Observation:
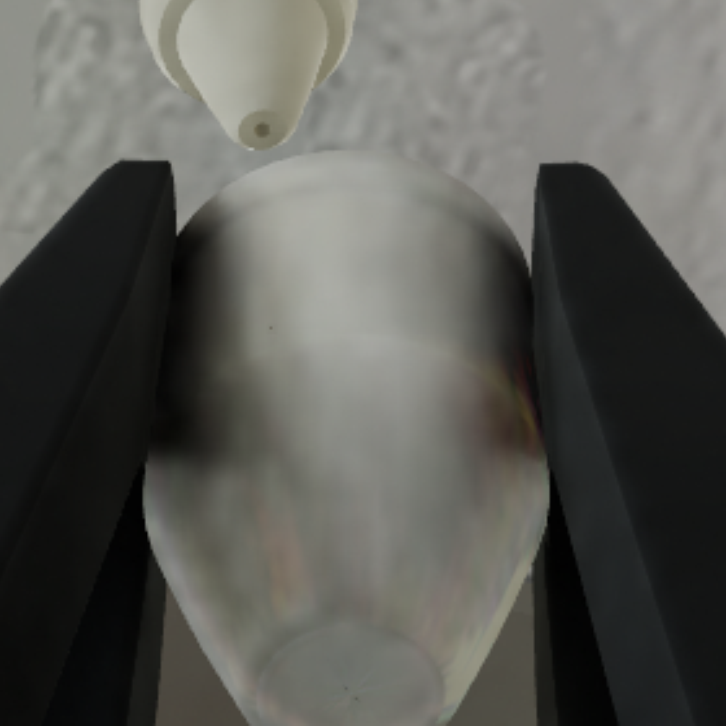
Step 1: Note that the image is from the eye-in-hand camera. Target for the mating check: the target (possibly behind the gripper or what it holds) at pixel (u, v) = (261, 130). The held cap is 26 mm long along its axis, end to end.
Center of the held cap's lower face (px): x=345, y=306
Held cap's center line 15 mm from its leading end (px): x=348, y=511
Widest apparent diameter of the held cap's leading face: 377 px
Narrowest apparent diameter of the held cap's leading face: 309 px
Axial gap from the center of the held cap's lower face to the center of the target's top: 15.3 mm
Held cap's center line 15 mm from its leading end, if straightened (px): x=366, y=529
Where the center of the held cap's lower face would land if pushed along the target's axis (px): x=327, y=125

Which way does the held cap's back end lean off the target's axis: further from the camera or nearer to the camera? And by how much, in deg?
4 degrees nearer

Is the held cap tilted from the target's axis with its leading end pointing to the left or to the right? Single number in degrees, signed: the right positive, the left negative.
+3
